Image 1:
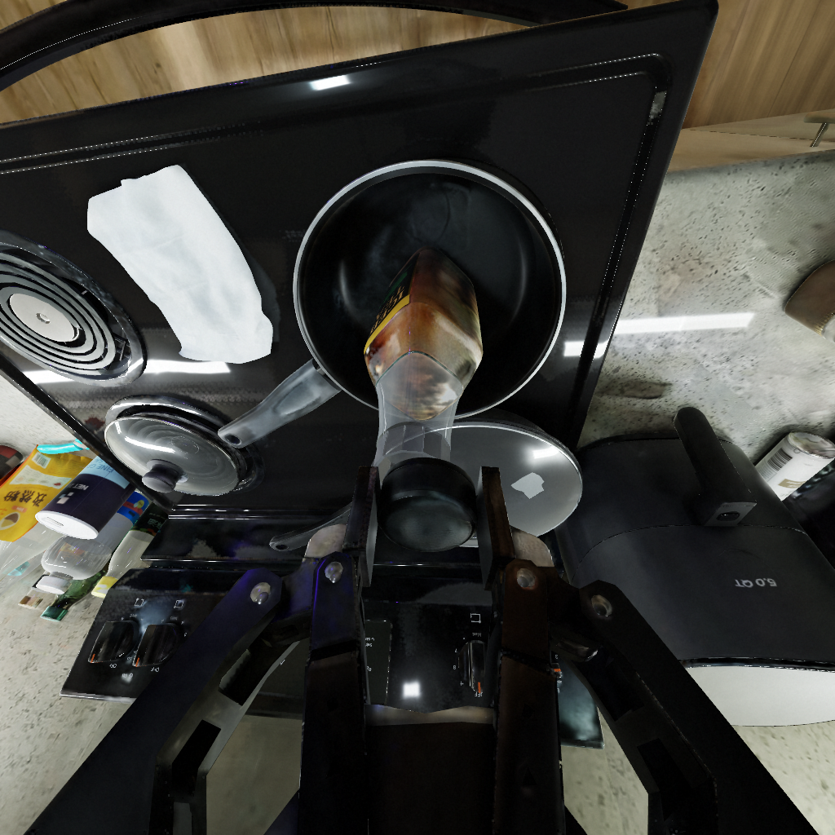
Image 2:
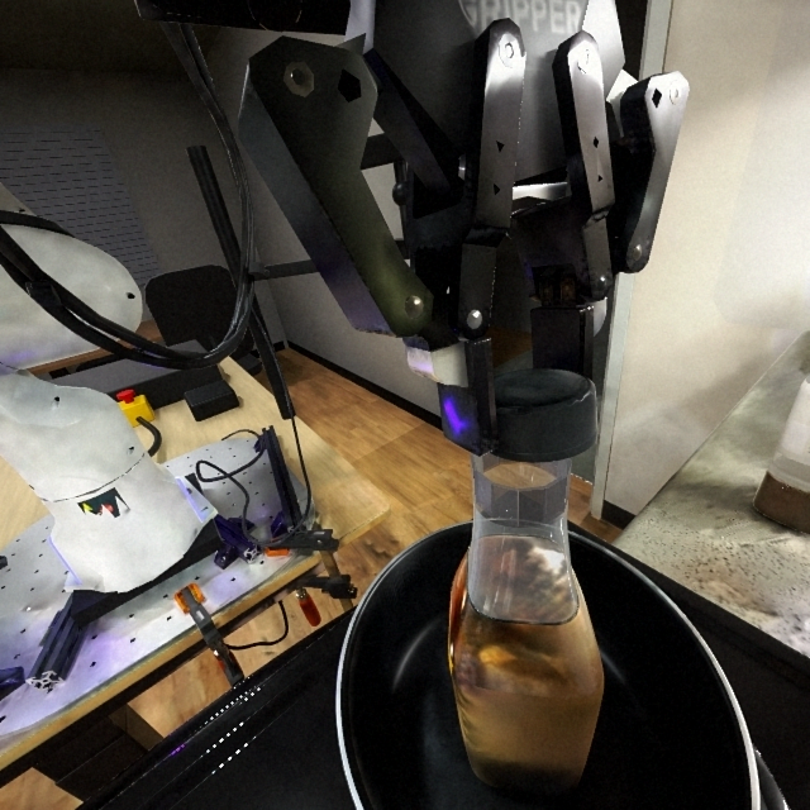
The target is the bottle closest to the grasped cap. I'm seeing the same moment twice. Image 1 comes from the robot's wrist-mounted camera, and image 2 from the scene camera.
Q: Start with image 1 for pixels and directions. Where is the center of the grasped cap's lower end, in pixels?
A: (428, 487)
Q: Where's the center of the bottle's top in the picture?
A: (411, 475)
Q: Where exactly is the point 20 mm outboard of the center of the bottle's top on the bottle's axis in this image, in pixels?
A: (406, 516)
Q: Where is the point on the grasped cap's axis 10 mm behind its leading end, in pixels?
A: (428, 506)
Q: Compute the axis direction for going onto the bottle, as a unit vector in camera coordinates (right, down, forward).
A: [0.07, -0.69, 0.72]
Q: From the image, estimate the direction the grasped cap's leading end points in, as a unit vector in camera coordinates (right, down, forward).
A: [0.06, -0.59, 0.81]
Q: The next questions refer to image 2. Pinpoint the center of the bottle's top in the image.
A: (518, 458)
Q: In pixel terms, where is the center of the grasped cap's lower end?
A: (534, 435)
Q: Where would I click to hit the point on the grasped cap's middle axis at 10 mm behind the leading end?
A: (532, 410)
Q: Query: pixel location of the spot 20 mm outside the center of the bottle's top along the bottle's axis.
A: (518, 409)
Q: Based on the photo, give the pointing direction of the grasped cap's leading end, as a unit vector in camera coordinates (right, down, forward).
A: [0.20, 0.91, 0.36]
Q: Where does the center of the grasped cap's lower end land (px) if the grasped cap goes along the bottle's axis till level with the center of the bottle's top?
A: (534, 448)
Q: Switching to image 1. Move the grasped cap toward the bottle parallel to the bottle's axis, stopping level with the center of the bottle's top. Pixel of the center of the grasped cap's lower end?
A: (429, 476)
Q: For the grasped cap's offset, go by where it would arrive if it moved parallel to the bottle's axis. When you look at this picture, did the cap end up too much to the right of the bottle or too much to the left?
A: right
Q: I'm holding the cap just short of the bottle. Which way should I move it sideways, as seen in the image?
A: Left.
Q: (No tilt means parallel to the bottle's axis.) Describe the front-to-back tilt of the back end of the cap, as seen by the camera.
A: Leaning toward the camera
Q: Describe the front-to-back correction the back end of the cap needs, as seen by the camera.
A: Leaning away from the camera
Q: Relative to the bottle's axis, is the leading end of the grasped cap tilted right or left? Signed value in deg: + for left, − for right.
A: 0
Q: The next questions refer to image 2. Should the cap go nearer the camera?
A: Yes
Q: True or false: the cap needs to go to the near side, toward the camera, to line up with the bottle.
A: True
